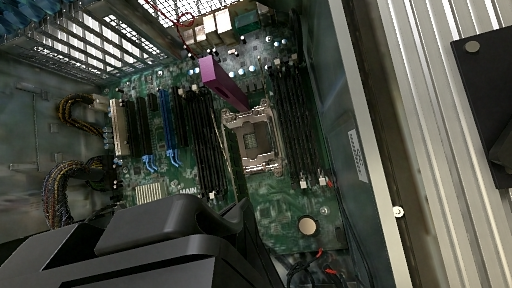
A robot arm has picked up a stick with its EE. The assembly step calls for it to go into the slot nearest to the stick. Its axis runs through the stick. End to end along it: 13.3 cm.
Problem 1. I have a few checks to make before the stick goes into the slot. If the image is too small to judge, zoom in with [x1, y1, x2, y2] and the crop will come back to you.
[140, 70, 300, 230]
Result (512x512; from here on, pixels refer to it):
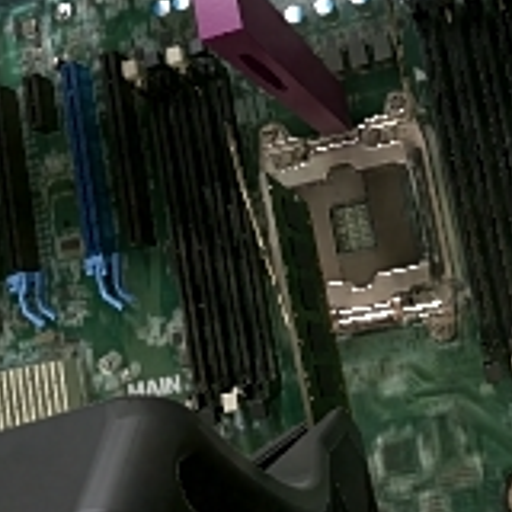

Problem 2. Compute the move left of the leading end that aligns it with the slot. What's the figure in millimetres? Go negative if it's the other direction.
-0.1

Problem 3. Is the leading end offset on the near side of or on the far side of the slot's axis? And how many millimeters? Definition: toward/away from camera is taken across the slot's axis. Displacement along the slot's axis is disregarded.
Hard to tell from this view: somewhere between 9.0 mm to the near side and 1.0 mm to the far side. A closer look or another angle would help.

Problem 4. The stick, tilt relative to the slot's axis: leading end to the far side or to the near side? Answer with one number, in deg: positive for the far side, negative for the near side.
10

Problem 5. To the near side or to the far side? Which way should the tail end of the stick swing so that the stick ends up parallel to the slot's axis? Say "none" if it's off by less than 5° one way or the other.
Far side
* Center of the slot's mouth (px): (265,74)
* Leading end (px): (286,189)
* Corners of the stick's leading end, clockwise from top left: (259,172), (264,170), (308,203), (303,204)
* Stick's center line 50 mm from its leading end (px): (322,371)
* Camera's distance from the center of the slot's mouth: 18.5 cm
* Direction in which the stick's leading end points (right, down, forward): [-0.22, -0.94, 0.27]
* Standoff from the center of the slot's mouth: 35.7 mm
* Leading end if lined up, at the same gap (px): (287,193)
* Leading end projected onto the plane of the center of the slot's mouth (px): (263,65)
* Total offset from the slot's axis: 6.1 mm
